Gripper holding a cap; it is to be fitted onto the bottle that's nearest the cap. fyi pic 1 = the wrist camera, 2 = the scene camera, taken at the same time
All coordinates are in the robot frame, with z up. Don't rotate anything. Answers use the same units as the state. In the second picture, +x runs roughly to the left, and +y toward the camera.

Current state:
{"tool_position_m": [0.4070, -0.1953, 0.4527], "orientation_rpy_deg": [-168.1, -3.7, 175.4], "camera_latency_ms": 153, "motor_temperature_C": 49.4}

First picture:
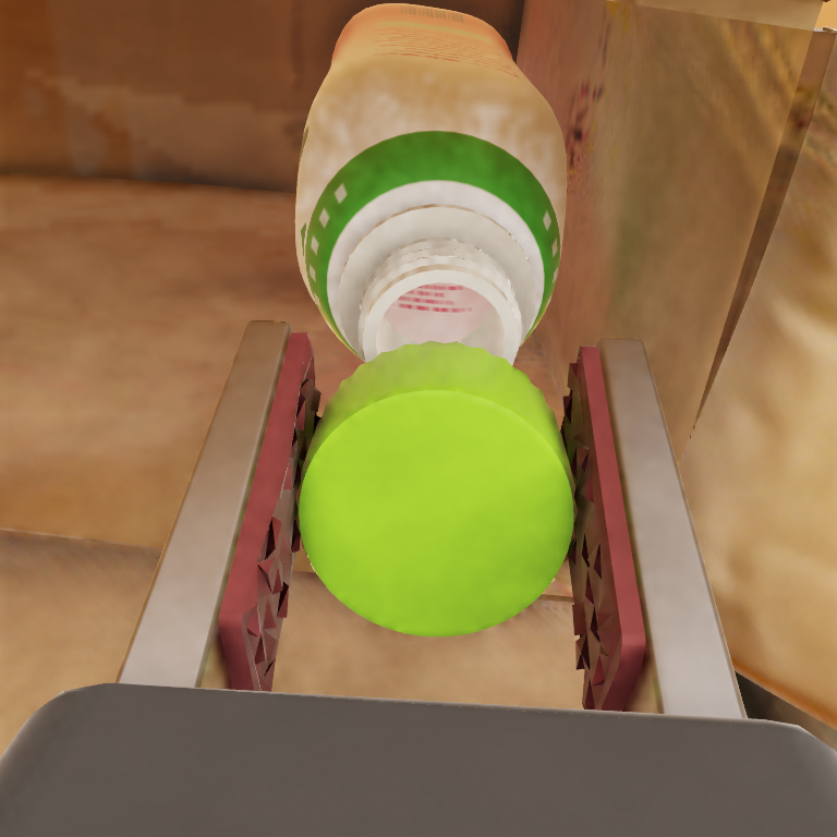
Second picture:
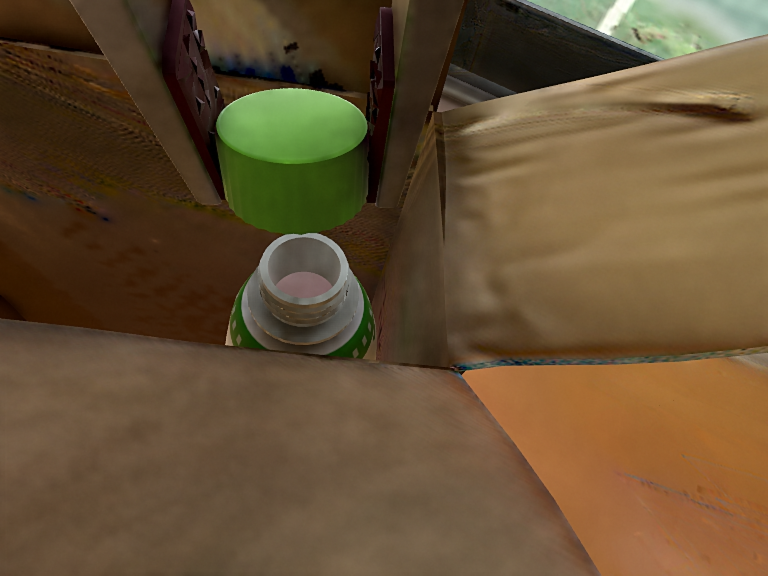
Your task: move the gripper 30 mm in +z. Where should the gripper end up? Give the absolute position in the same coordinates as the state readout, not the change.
[0.4070, -0.1953, 0.4827]
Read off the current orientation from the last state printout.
[-168.1, -3.7, 175.4]
